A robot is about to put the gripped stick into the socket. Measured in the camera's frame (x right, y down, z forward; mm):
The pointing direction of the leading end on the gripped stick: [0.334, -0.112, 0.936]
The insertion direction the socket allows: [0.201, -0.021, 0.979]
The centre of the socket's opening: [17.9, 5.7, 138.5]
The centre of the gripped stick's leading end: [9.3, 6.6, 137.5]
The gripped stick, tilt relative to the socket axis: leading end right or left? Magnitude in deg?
8° right

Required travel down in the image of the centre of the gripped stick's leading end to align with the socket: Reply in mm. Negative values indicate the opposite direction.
-0.8

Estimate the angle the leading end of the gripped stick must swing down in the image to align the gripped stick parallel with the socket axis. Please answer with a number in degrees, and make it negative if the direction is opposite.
5

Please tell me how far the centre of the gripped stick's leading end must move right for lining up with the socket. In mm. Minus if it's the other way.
8.3
